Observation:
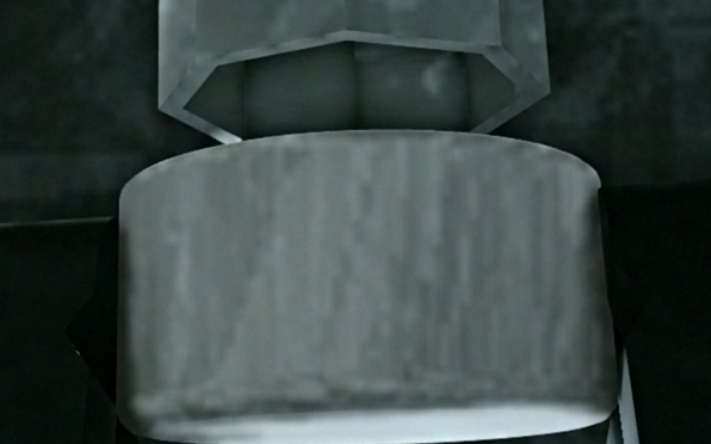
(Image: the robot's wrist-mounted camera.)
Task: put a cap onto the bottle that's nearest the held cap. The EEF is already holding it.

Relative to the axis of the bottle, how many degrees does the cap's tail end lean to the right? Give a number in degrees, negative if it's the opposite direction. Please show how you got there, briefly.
Leading end at (358,193)
10 mm back along its center line: (364,355)
If it were straight, that would be at (365,355)
The difference has a component of 0.4 px to the left
At about 16.66 px/mm, that's 0.4 / 16.66 = 0.0 mm
Its tail end leans asin(0.0 / 10) = 0° that way
Answer: 0
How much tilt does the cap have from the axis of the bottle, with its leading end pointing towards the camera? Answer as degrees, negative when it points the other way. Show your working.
If it were straight, the cap would be seen about 75° from end-on
It's seen about 76° from end-on
Its tail end leans 76 - 75 = 1° further from the camera, so its leading end points nearer to the camera
Answer: 1
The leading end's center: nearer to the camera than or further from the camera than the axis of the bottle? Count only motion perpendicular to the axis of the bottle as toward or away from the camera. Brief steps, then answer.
Leading end at (358,193), bottle at (352,101)
Gap along the axis ≈ 5.5 mm
Pushed straight on, it lands at (355,109)
Its miss has a component of 9.0 px further from the camera
Scale that way ≈ 4.96 px/mm
Offset = 9.0 / 4.96 = 1.8 mm
Answer: further
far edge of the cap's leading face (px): (360,241)
